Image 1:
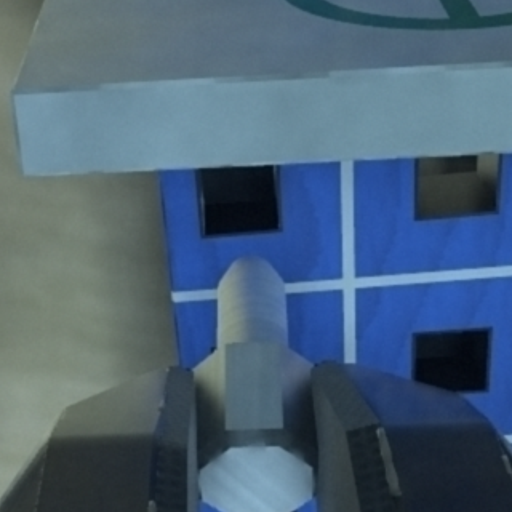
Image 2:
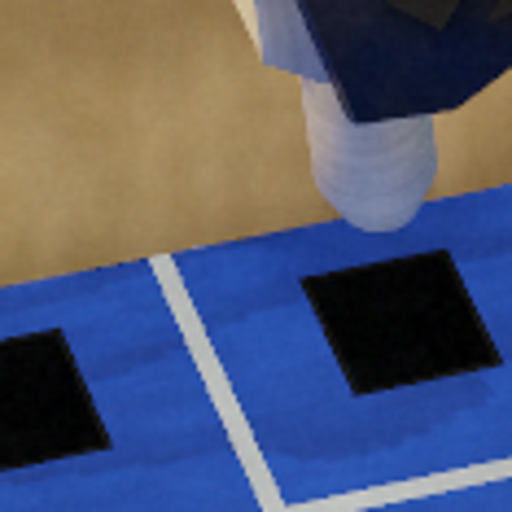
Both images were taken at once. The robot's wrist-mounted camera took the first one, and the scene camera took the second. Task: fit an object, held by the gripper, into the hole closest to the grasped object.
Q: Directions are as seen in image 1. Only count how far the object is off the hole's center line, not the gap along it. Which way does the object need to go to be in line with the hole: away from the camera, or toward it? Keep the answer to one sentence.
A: It needs to go toward the camera.
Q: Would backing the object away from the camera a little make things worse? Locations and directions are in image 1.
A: Yes
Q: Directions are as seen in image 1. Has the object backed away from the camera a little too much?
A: Yes
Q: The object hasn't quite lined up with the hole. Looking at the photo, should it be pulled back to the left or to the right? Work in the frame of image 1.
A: It should be pulled back to the left.
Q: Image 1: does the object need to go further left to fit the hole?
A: yes
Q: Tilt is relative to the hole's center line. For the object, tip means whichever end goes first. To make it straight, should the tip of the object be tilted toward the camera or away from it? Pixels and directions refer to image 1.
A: The tip should be tilted 12° away from the camera.
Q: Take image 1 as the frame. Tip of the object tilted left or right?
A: Right
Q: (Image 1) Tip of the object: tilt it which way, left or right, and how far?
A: 2° to the left
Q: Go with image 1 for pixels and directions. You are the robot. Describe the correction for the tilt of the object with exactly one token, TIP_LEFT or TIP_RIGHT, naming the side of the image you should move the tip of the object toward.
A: TIP_LEFT
